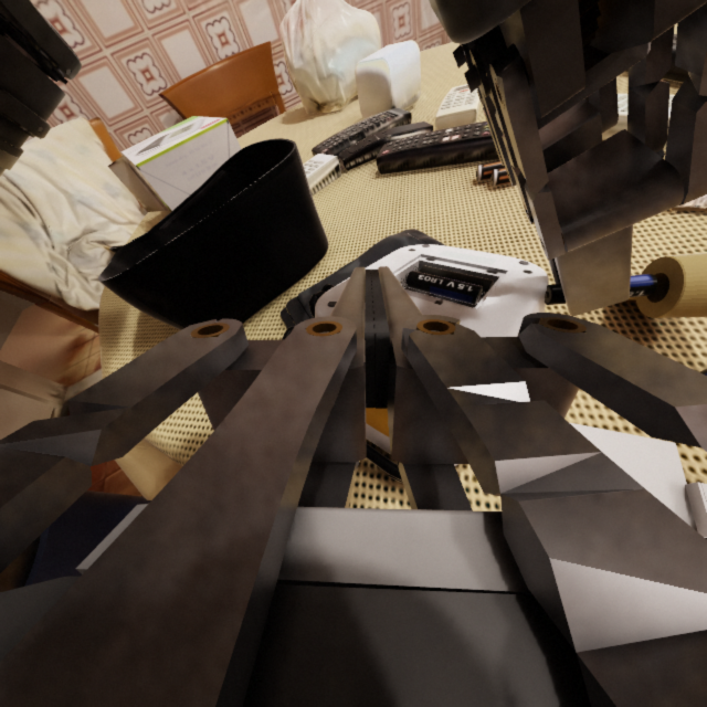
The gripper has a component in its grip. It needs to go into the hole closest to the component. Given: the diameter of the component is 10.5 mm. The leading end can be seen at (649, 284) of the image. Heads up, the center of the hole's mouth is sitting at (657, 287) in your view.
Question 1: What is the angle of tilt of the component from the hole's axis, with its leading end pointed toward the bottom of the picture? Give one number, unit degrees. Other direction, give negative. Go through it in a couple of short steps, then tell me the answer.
Leading end at (649, 284)
30 mm back along its center line: (576, 292)
If it were straight, that would be at (574, 288)
The difference has a component of 3.6 px toward the bottom of the picture
At about 1.99 px/mm, that's 3.6 / 1.99 = 1.8 mm
Its rear end leans asin(1.8 / 30) = 3° that way, so its leading end points toward the top of the picture
Final answer: -3

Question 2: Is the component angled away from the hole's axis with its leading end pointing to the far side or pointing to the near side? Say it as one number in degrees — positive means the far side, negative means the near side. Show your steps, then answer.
If it were straight, the component would be seen about 60° from end-on
It's seen about 55° from end-on
Its rear end leans 60 - 55 = 5° to the near side, so its leading end points to the far side
Final answer: 5

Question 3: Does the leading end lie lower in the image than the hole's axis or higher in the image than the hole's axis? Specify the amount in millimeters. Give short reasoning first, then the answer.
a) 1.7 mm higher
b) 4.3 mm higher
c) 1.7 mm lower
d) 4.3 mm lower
Leading end at (649, 284), hole at (657, 287)
Gap along the axis ≈ 4.1 mm
Pushed straight in, it lands at (660, 284)
Its miss has a component of 3.7 px toward the top of the picture
Scale that way ≈ 2.15 px/mm
Offset = 3.7 / 2.15 = 1.7 mm
Final answer: a
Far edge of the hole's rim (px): (646, 288)
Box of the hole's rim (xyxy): [645, 272, 669, 302]
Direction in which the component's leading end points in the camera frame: [0.97, -0.06, -0.24]
